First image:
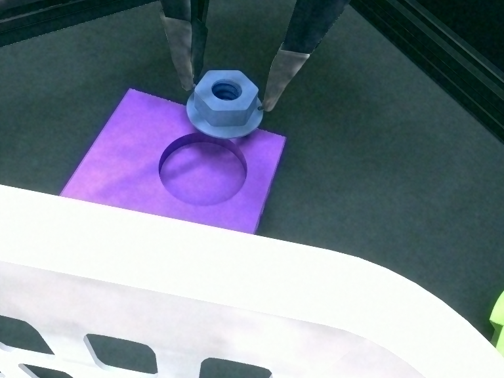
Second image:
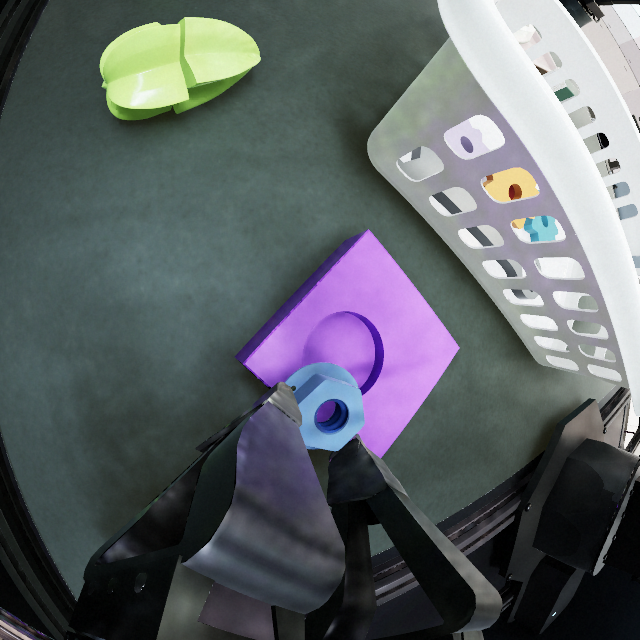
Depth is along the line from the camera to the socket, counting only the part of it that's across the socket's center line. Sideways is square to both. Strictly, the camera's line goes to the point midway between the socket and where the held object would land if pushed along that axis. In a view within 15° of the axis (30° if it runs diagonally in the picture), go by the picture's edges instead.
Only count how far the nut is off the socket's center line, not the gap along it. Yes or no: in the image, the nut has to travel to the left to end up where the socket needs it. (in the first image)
Yes

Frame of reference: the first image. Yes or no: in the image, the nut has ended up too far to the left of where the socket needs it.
No

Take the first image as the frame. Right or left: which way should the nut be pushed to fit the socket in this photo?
It should be pushed to the left.

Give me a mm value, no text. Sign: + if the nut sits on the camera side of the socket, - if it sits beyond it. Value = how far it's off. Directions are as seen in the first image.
-22.5

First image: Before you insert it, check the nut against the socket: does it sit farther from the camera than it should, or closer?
Farther

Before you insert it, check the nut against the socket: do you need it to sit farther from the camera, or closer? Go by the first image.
Closer

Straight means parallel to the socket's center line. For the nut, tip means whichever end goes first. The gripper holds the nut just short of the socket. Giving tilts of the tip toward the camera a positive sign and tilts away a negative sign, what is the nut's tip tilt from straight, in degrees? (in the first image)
+3°

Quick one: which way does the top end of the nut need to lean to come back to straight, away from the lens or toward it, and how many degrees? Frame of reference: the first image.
Toward the lens, 3°

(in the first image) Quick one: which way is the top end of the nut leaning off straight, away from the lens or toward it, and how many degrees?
Away from the lens, 3°
